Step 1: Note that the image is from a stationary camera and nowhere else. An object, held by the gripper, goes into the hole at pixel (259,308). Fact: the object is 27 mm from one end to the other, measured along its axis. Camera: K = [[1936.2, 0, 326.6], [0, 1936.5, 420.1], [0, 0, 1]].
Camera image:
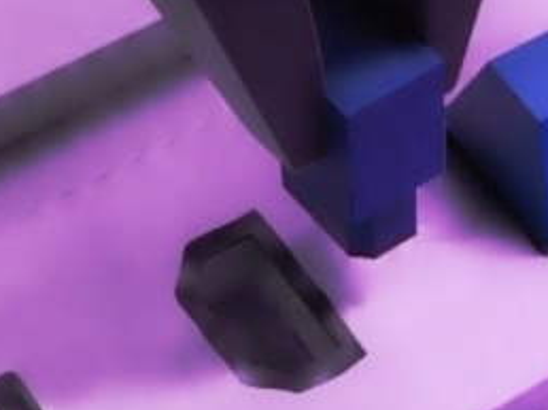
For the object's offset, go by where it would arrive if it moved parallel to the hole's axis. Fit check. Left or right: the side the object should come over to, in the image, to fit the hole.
Left
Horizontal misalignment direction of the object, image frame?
right
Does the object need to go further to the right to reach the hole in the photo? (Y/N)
N
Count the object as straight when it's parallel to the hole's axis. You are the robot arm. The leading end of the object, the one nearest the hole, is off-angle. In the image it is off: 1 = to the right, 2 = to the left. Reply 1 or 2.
1
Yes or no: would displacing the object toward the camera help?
Yes
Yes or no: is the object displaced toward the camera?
No
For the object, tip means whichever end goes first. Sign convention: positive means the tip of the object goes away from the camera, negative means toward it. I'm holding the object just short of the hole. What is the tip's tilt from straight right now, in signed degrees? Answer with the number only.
-4.9
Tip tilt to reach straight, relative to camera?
4.9° away from the camera.
